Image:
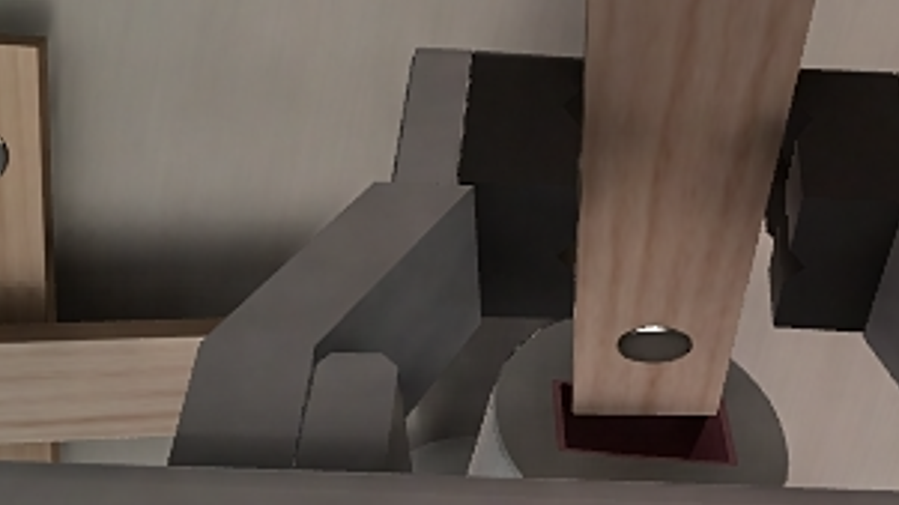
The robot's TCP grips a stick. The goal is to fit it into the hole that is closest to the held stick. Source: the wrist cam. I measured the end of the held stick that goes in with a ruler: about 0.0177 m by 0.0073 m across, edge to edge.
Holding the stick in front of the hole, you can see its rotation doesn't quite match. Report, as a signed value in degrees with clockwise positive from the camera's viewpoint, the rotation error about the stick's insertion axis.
+3.4 degrees
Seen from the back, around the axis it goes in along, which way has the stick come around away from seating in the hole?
Clockwise
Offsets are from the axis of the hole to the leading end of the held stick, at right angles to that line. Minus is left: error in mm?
-2 mm
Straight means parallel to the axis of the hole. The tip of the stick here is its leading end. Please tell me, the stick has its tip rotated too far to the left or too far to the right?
Too far to the right.
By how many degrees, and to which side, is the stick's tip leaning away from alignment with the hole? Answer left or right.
6.8 degrees, right
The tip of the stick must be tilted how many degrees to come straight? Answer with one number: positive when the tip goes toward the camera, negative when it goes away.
+19.1°
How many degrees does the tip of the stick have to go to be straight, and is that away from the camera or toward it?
19.1°, toward the camera
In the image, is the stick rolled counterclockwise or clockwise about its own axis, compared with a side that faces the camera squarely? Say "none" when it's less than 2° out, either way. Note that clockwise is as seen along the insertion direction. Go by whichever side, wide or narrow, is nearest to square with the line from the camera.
counterclockwise
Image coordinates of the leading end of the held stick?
[644, 388]
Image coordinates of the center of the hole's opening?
[644, 423]
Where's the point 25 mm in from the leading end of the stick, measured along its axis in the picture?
[657, 281]
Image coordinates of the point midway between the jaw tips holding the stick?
[678, 102]
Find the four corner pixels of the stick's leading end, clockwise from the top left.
[572, 361], [714, 363], [716, 416], [572, 414]
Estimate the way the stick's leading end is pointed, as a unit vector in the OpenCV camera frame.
[-0.06, 0.55, 0.83]
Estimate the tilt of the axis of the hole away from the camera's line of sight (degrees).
44.3
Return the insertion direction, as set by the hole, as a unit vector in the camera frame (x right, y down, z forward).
[-0.27, 0.73, 0.62]
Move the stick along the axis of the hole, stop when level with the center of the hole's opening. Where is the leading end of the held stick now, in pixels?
[631, 420]
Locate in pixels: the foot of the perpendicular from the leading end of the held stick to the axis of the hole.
[657, 391]
